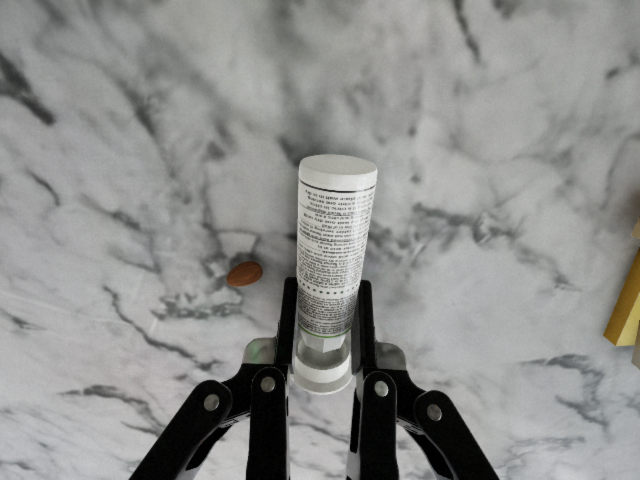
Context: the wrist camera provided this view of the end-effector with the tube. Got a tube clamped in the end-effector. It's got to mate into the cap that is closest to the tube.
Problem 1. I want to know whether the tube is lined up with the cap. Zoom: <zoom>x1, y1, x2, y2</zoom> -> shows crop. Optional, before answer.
<zoom>200, 140, 450, 390</zoom>
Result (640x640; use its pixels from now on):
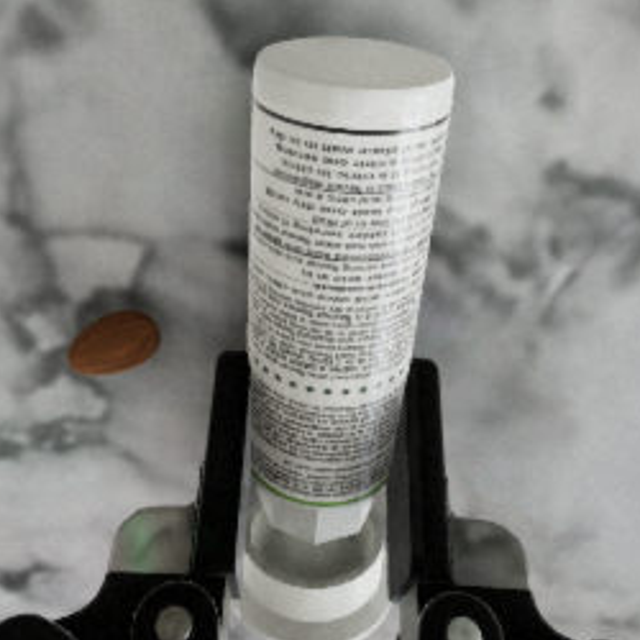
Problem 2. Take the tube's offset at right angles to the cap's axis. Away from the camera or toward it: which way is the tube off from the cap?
away
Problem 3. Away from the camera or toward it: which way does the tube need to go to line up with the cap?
toward
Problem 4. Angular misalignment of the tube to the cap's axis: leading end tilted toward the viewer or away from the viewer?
away
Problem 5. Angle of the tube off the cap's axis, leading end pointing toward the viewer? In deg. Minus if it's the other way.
-6
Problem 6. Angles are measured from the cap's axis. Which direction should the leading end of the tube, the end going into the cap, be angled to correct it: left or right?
right
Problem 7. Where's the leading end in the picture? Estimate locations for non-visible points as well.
(315, 495)
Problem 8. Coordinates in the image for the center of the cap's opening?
(312, 531)
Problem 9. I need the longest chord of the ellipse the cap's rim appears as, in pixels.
123 px
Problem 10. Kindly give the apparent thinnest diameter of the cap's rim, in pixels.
93 px
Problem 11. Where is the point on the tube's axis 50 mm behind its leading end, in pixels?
(334, 286)
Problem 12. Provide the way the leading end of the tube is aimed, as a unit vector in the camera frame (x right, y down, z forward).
[-0.06, 0.87, 0.49]
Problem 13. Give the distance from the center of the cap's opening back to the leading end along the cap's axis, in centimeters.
0.72 cm
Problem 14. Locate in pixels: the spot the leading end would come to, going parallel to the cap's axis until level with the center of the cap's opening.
(314, 523)
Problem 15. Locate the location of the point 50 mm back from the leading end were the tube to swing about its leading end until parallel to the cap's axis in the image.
(324, 271)
